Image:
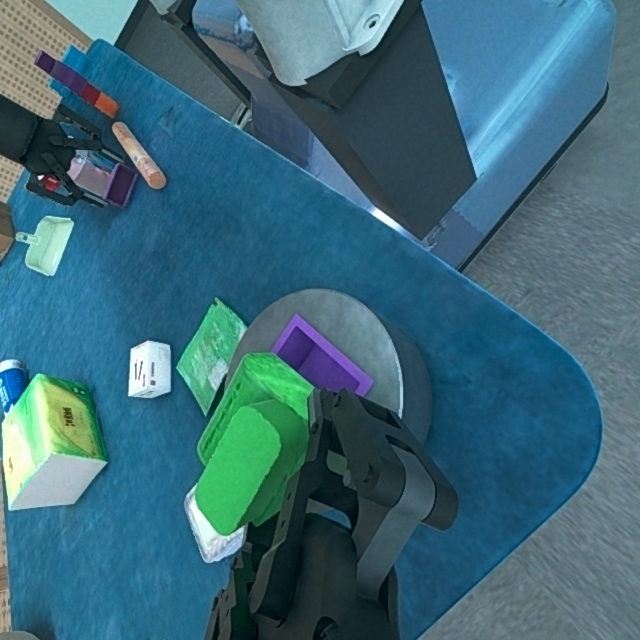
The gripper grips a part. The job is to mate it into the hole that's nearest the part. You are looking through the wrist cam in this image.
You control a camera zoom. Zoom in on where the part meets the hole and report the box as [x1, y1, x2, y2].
[90, 260, 470, 640]
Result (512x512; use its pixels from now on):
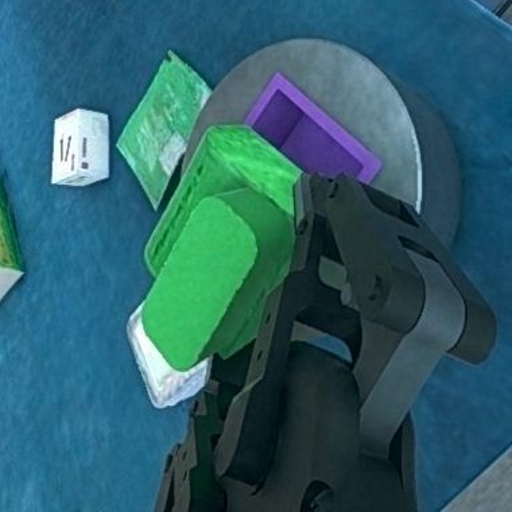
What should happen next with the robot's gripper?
Tilt the part's back end 10 degrees up in the image and 4 degrees away from the camera, pivoting on its leading end. Turn it 2 degrees clockwise, as seen from its back end. Move the part 20.5 mm up in the image and 3.2 mm away from the camera. Then slide it straight in.
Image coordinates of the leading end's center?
(261, 220)
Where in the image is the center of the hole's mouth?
(280, 177)
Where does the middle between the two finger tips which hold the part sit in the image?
(279, 256)
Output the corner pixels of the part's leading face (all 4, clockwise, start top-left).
(246, 124), (348, 208), (277, 323), (189, 229)
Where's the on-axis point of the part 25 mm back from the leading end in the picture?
(227, 231)
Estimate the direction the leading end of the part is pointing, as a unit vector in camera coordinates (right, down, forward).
[0.48, 0.06, 0.87]
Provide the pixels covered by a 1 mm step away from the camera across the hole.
1.6
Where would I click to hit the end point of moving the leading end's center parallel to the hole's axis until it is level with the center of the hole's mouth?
(282, 219)
